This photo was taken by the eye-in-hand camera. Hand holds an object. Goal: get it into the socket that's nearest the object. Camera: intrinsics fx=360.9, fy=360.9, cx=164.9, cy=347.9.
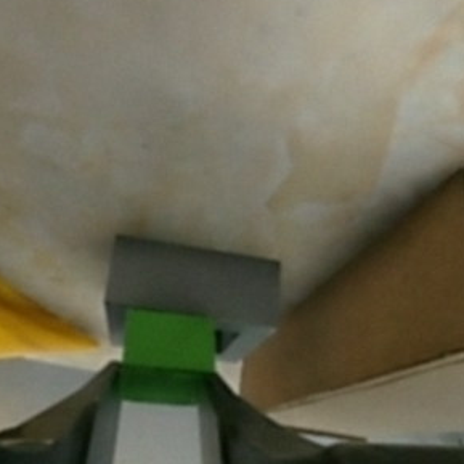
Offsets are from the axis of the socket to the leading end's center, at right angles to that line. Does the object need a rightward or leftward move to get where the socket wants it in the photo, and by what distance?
Rightward, 12 mm
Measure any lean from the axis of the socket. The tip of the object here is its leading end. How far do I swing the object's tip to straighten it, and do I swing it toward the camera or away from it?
14°, toward the camera
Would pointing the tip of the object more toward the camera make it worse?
No
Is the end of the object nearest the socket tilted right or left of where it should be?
left
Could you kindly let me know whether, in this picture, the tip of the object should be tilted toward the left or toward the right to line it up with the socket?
The tip should be tilted toward the right.
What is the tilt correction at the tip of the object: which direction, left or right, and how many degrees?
Right, 5°
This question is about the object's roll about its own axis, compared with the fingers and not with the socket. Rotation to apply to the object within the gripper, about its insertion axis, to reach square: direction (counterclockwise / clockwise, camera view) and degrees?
counterclockwise, 9°
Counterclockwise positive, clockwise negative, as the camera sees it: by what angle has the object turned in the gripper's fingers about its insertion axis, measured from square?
-9°
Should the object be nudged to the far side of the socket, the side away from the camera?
Yes
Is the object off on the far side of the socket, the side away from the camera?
No
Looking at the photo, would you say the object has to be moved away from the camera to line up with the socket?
Yes
